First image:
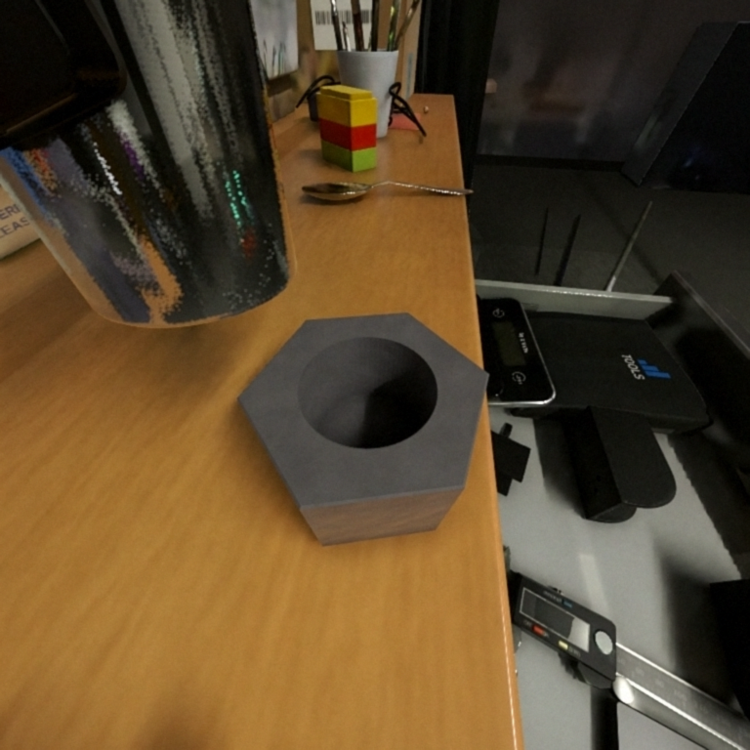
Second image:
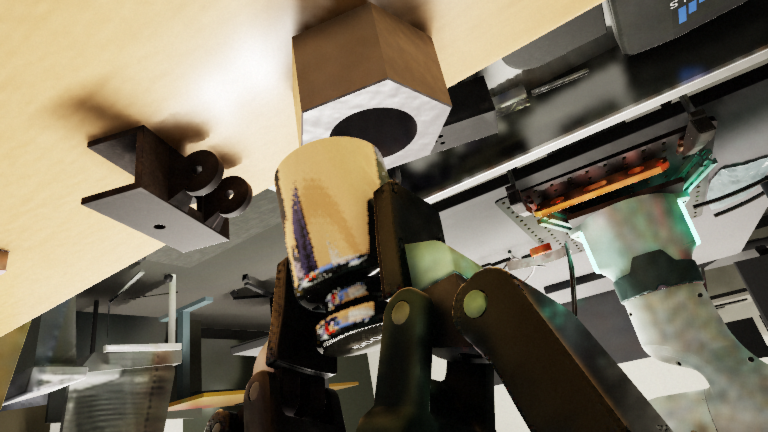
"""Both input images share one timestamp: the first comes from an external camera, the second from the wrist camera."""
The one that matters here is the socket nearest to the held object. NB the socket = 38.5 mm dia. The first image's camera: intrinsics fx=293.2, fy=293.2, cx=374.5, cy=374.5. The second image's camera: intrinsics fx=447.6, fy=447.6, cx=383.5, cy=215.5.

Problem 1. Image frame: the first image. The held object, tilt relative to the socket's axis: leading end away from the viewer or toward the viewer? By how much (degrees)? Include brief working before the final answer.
If it were straight, the held object would be seen about 62° from end-on
It's seen about 68° from end-on
Its back end leans 68 - 62 = 6° away from the viewer, so its leading end points toward the viewer
Answer: toward, 6 deg
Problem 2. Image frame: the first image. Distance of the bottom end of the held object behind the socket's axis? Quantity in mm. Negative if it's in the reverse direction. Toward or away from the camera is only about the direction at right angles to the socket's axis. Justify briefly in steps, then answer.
The first image: leading end at [205, 279], socket at [367, 384]
The second image: leading end at [329, 171], socket at [373, 136]
Let g be the gap along the axis, d the offset away from the first image's camera, and s the offset to the right in the first image
s ≈ -30.4 mm
In the first image it looks 22.2 mm out along the axis: 0.62 g + 0.75 d + 0.24 s = 22.2
In the second image it looks 8.6 mm out along the axis: 0.83 g - 0.47 d + 0.31 s = 8.6
Solving: g = 30.0 mm, d = 14.6 mm
Answer: 14.6
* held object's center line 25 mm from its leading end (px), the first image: [140, 119]
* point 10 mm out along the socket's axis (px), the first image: [367, 359]
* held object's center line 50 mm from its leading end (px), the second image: [364, 307]
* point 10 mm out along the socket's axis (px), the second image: [377, 156]
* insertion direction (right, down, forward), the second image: [-0.18, -0.90, 0.41]
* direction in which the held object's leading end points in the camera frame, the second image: [-0.26, -0.84, 0.47]
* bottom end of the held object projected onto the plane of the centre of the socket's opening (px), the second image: [319, 102]
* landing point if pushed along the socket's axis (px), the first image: [250, 373]
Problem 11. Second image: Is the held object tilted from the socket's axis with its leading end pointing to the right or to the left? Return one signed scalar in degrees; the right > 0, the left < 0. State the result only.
-5
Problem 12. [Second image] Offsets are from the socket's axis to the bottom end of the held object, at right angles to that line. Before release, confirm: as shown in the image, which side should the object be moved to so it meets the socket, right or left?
Right
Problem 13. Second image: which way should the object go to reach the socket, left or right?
right
